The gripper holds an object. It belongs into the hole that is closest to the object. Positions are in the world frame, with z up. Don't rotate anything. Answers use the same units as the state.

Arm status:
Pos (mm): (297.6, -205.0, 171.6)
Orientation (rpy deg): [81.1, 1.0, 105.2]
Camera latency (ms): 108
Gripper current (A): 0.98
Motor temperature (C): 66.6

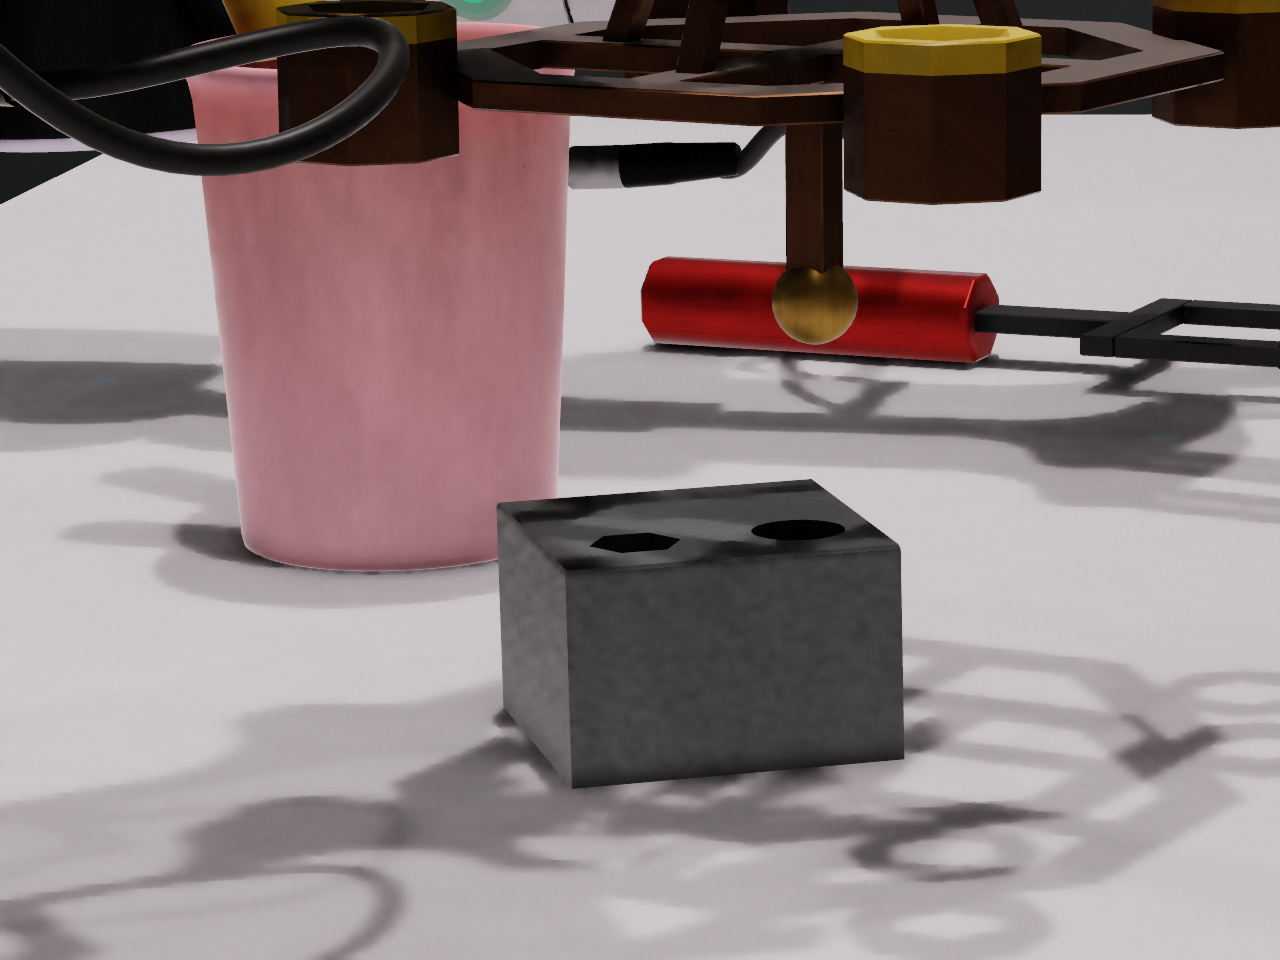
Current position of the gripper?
(297.6, -205.0, 171.6)
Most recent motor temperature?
66.6 C
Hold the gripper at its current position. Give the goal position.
(297.6, -205.0, 171.6)
